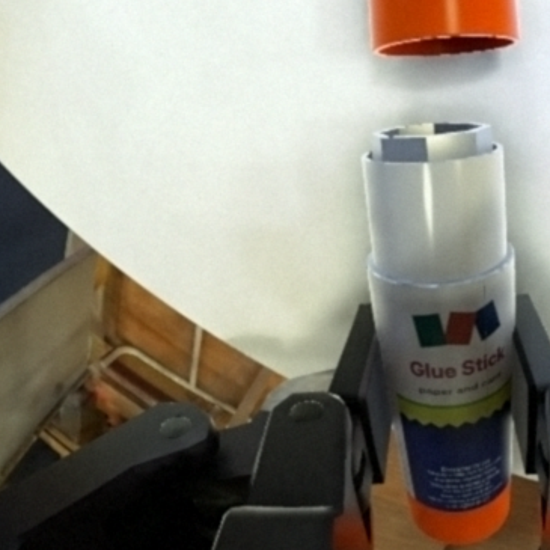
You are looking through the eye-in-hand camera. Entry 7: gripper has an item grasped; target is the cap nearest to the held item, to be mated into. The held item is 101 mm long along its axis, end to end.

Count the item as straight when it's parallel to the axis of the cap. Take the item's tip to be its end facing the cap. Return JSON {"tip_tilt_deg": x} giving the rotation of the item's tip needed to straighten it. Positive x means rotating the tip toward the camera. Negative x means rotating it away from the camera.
{"tip_tilt_deg": -3}

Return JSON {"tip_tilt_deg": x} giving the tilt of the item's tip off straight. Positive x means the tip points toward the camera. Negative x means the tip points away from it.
{"tip_tilt_deg": 3}

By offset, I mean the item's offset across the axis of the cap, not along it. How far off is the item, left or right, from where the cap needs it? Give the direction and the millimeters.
4.0 mm left

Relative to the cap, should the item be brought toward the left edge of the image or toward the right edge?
It should be brought toward the right edge.

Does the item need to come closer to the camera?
No.
